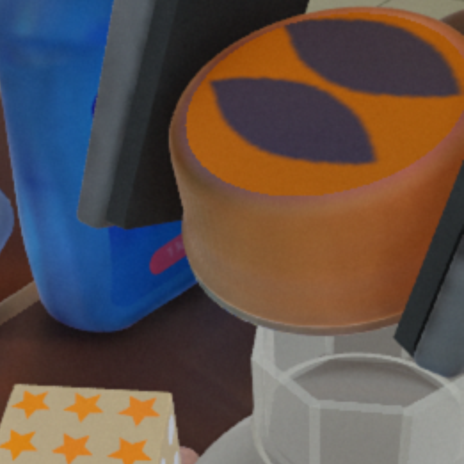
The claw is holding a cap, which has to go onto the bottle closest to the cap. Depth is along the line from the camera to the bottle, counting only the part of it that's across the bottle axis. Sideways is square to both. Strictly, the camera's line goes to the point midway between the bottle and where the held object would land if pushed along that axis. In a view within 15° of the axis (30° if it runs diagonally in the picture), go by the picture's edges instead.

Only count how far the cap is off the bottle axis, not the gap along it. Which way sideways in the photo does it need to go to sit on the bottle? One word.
right
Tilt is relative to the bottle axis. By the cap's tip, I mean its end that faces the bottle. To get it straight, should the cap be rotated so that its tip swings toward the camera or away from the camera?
Toward the camera
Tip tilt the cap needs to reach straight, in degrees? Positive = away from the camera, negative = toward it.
-13°
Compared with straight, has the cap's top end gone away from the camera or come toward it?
Toward
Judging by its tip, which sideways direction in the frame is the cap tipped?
Right
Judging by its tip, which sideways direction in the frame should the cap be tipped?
Left
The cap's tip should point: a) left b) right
a
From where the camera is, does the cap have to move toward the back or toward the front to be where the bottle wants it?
front
